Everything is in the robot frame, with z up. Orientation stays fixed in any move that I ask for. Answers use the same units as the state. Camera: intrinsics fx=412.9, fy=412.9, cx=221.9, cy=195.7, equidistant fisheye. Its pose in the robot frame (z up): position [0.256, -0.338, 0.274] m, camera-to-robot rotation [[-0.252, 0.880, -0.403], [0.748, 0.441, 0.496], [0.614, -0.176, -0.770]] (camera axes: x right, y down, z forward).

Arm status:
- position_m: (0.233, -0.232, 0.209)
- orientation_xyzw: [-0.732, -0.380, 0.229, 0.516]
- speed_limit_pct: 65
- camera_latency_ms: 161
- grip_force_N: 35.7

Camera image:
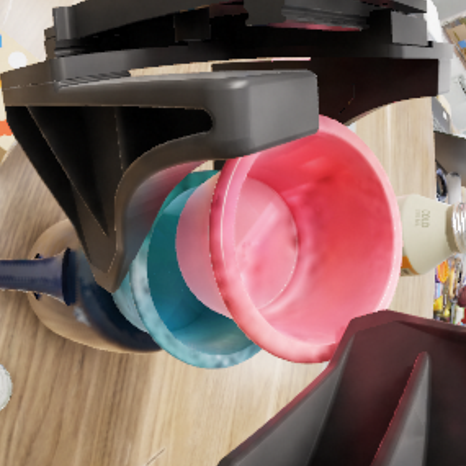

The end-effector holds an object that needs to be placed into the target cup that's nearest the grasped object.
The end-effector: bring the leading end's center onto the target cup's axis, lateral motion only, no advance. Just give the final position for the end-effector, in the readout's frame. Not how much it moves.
(0.242, -0.231, 0.209)

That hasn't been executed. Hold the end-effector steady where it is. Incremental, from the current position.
(0.000, 0.000, 0.000)

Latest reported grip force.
35.7 N
